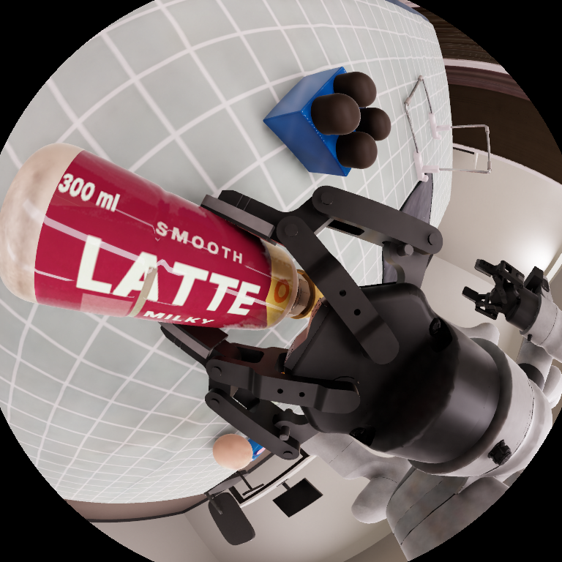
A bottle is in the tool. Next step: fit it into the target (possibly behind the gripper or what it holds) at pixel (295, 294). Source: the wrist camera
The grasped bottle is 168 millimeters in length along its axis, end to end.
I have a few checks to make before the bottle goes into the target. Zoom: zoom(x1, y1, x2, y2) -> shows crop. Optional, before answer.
zoom(70, 180, 360, 470)
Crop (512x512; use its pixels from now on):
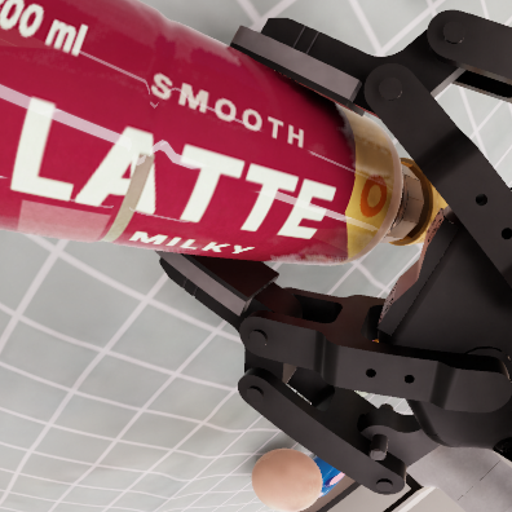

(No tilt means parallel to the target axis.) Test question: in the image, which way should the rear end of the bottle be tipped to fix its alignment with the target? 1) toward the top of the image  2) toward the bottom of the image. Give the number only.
2

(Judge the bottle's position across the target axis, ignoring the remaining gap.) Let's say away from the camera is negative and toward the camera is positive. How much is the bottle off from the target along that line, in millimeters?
+3.1 mm

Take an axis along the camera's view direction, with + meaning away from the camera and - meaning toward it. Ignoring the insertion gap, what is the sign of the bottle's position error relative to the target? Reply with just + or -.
-

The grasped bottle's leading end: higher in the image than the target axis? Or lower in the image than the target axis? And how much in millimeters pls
lower, 0.5 mm

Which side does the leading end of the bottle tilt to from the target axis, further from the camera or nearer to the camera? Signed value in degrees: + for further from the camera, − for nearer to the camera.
11

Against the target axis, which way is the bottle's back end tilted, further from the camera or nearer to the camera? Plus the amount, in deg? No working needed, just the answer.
nearer, 11°

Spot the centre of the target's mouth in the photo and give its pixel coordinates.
(397, 201)

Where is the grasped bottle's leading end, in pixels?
(387, 202)

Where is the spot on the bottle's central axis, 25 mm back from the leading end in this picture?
(353, 192)

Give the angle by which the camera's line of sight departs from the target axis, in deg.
42°

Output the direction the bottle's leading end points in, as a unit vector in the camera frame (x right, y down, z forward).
[0.56, 0.20, 0.80]

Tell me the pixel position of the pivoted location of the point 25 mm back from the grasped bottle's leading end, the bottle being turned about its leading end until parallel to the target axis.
(343, 201)

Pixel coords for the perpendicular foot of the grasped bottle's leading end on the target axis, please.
(382, 201)

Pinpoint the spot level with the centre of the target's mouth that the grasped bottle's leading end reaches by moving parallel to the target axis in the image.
(402, 202)
